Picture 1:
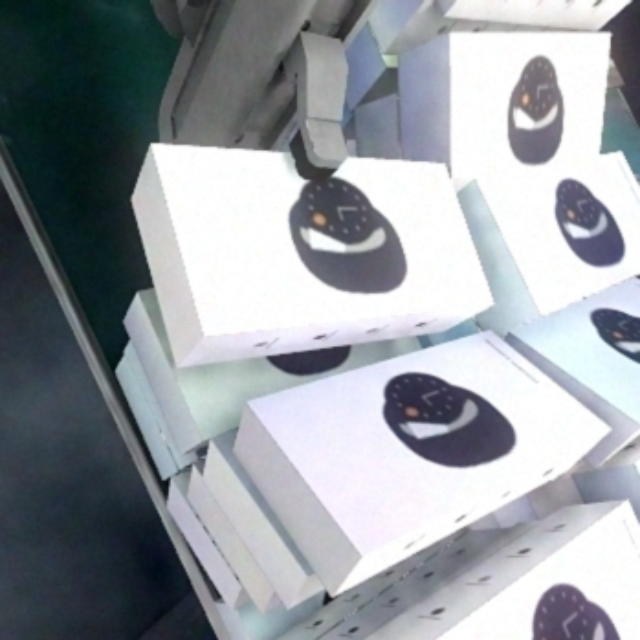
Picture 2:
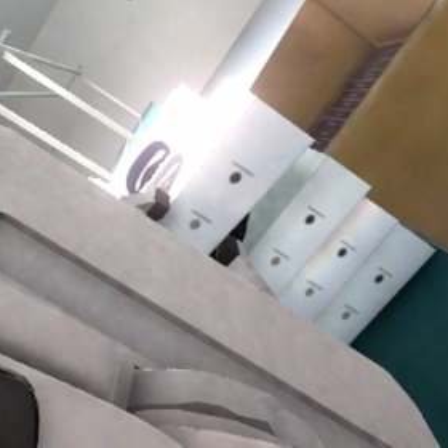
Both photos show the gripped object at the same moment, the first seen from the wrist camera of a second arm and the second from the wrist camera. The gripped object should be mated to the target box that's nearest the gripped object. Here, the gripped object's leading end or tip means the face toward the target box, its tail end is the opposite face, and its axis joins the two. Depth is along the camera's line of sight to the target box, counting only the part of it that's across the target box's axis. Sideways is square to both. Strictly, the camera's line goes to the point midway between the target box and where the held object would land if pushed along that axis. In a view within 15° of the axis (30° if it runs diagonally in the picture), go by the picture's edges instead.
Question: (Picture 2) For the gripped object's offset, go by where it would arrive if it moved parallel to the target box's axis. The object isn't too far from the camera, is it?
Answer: No, it isn't.
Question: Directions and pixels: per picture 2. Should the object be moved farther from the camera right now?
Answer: Yes
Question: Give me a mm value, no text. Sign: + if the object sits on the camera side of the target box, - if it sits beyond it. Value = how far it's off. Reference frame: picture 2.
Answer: 18.0
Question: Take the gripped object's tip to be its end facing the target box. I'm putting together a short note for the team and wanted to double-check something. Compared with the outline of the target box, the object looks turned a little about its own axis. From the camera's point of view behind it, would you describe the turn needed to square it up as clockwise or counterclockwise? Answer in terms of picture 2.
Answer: Counterclockwise
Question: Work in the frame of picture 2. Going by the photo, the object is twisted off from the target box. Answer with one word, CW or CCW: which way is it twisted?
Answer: CW
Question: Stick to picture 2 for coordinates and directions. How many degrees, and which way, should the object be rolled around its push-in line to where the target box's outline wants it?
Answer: 9° counterclockwise.
